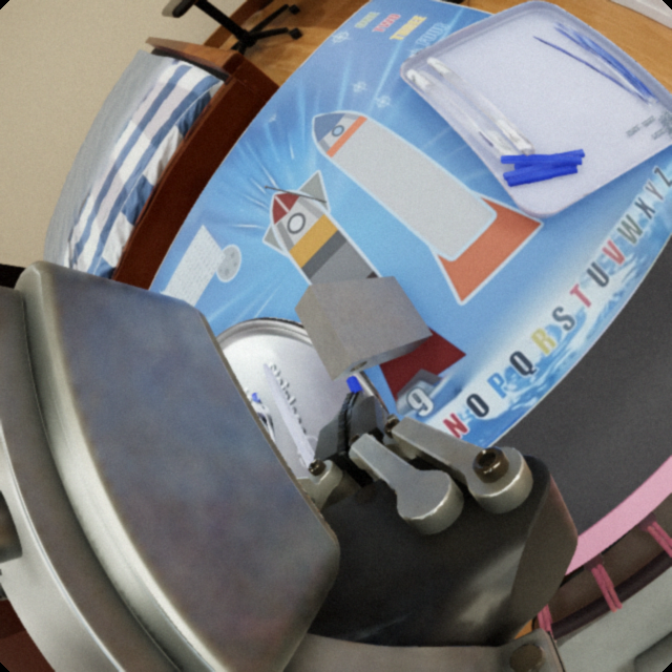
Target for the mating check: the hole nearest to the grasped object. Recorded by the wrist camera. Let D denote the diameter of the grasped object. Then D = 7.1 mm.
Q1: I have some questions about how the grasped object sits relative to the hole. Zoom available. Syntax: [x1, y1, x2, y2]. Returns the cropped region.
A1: [300, 320, 410, 430]
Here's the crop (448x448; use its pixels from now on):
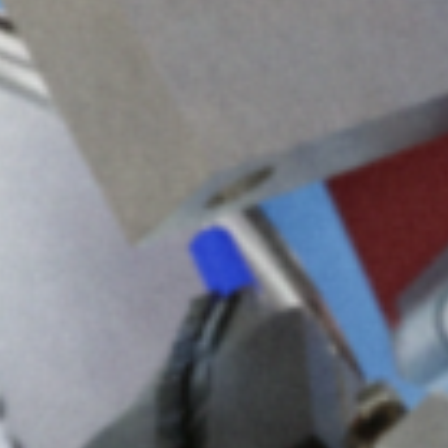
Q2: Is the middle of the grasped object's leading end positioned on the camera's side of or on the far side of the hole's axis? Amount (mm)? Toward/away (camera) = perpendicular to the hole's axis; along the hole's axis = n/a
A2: Can't tell exactly from this view: somewhere between 7 mm to the camera's side and 5 mm to the far side. A closer look or another angle would help.
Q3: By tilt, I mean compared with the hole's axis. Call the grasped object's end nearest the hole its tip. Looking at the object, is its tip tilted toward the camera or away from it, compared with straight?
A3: away
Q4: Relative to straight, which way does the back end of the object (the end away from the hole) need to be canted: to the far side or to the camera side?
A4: Far side
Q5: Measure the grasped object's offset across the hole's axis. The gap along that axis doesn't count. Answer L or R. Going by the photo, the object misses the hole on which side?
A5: L
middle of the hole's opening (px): [239, 188]
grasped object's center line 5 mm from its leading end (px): [221, 266]
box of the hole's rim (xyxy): [203, 167, 275, 208]
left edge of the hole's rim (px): [203, 208]
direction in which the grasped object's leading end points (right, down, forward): [-0.38, -0.75, 0.53]
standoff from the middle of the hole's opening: 4 mm
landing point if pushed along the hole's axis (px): [192, 210]
